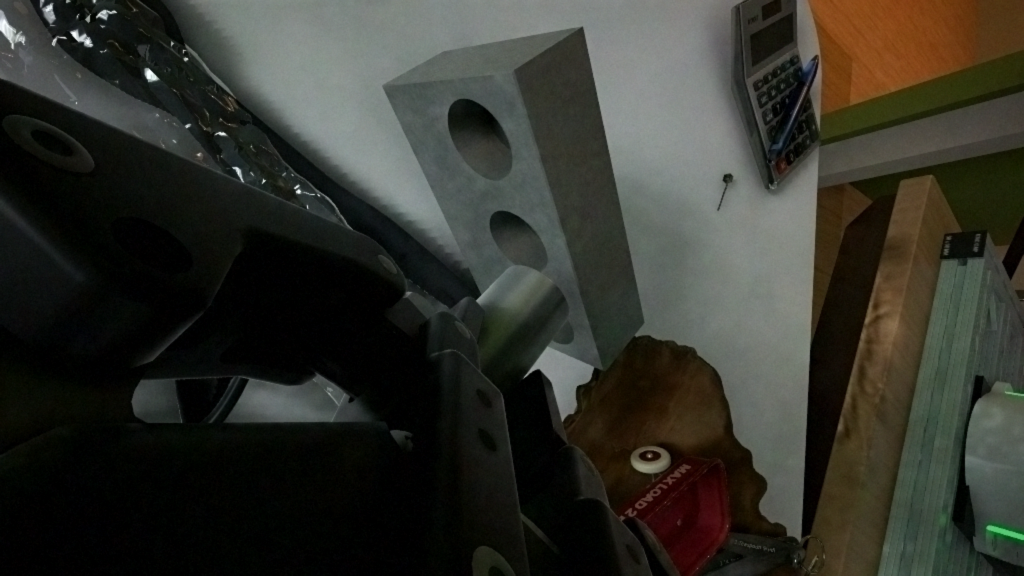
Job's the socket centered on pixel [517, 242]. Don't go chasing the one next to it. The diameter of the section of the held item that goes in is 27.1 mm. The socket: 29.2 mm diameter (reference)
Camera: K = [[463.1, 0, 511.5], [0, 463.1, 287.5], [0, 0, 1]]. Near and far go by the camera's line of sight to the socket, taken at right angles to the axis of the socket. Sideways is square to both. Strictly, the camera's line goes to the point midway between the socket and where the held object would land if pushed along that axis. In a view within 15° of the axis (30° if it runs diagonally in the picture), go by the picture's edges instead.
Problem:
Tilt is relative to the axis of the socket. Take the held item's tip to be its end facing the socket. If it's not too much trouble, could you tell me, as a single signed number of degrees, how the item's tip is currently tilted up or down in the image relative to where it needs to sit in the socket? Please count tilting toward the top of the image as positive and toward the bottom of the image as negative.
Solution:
+3°
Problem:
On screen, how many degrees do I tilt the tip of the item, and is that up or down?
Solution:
3°, down
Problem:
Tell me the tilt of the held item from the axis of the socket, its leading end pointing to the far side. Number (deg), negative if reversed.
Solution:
+4
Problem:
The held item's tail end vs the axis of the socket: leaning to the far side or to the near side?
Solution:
near side
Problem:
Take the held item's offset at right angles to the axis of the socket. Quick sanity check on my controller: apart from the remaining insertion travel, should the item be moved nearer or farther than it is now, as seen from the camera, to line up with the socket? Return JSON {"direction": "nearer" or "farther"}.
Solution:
{"direction": "farther"}
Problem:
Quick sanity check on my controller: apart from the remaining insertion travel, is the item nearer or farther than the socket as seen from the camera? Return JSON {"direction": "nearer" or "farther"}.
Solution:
{"direction": "nearer"}
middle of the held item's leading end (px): [536, 295]
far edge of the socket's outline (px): [505, 256]
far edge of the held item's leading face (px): [521, 307]
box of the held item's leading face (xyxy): [504, 264, 570, 324]
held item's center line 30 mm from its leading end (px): [482, 358]
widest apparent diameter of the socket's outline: 76 px
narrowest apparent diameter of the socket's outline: 38 px
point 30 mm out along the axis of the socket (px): [463, 291]
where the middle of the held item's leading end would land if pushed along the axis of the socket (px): [567, 264]
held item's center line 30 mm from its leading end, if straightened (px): [476, 355]
